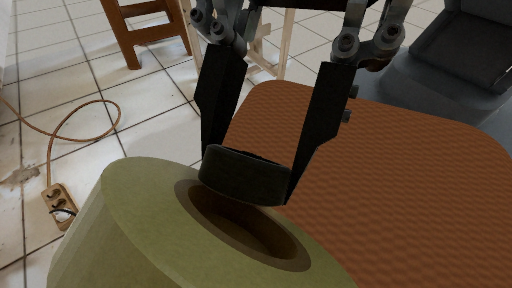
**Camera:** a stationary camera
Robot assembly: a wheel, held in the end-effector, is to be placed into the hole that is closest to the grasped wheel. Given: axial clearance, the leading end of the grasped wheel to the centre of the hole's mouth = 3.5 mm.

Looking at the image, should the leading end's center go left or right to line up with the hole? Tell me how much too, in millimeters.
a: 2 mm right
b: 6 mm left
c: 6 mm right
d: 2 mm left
c
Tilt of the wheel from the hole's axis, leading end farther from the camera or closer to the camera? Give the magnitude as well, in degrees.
farther, 3.0 degrees
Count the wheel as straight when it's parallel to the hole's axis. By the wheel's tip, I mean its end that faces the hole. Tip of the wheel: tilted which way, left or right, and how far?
11.4° to the right
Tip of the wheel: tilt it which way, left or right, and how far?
11.4° to the left
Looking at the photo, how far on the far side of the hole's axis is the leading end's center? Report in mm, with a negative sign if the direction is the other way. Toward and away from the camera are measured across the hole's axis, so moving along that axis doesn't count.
17
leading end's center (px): [239, 192]
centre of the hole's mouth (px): [243, 216]
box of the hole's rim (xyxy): [187, 185, 298, 259]
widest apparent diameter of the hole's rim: 127 px
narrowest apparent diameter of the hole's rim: 38 px
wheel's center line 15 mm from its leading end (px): [249, 161]
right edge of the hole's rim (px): [297, 248]
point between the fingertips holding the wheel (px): [242, 188]
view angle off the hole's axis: 74.3 degrees
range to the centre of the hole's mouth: 8.1 cm
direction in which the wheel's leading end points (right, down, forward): [-0.30, 0.95, -0.02]
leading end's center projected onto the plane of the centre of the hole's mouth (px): [235, 199]
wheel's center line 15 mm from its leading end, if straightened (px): [255, 164]
